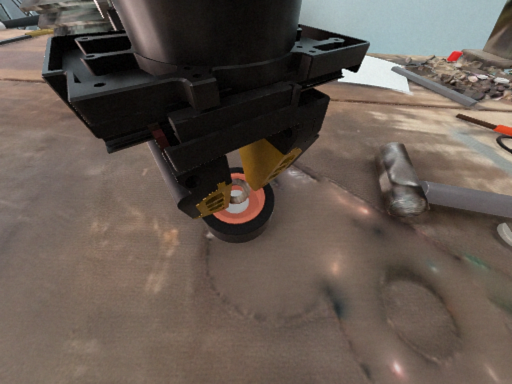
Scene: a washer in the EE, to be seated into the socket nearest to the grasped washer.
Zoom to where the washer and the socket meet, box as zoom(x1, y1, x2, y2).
zoom(170, 140, 280, 250)
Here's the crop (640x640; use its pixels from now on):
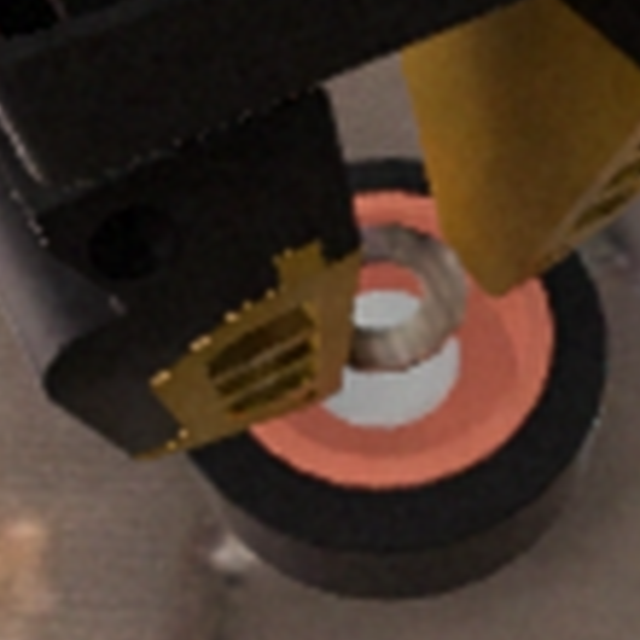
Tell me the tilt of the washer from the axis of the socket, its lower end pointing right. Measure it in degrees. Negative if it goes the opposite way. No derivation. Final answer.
0
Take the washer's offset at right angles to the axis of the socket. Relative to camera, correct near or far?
Near
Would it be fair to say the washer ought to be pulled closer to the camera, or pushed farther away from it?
pulled
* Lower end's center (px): [381, 299]
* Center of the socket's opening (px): [385, 323]
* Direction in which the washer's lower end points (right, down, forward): [-0.03, 0.57, 0.82]
